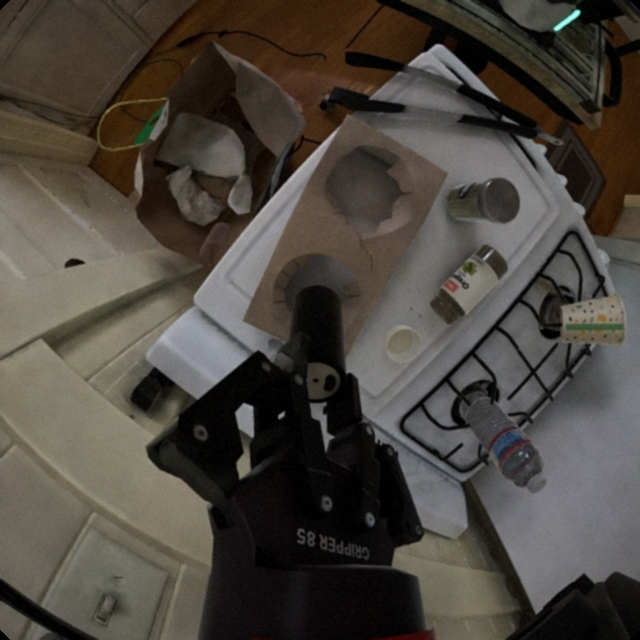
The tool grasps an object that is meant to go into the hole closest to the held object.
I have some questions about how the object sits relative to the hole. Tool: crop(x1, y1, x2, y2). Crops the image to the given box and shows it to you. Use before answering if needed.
crop(180, 180, 420, 420)
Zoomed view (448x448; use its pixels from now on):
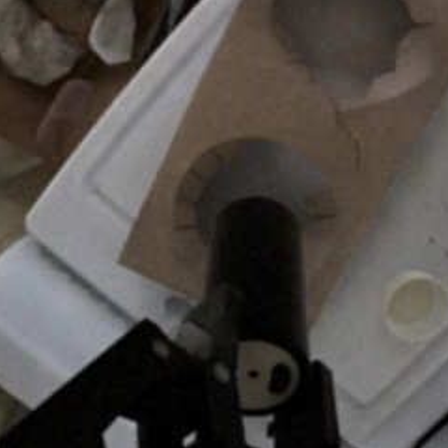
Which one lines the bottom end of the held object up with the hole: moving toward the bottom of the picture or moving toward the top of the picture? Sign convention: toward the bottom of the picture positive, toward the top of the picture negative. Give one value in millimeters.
-1.1
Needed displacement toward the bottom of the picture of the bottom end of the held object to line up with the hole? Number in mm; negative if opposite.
-1.1
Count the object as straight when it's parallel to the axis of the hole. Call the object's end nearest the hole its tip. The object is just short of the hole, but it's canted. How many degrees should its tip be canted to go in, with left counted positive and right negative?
+2°
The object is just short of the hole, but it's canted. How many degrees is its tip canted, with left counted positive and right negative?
-2°
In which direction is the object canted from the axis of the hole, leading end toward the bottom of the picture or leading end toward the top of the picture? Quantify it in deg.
13° up
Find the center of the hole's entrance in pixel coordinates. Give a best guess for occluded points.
(256, 220)
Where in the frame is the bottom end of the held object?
(256, 236)
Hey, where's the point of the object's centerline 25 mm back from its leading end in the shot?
(255, 266)
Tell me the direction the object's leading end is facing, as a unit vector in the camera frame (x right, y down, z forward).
[0.01, -0.52, 0.86]
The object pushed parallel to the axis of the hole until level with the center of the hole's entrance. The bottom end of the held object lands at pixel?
(256, 222)
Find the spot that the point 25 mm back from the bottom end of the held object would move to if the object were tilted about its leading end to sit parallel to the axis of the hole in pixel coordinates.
(257, 253)
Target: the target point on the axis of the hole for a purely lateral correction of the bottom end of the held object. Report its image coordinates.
(256, 234)
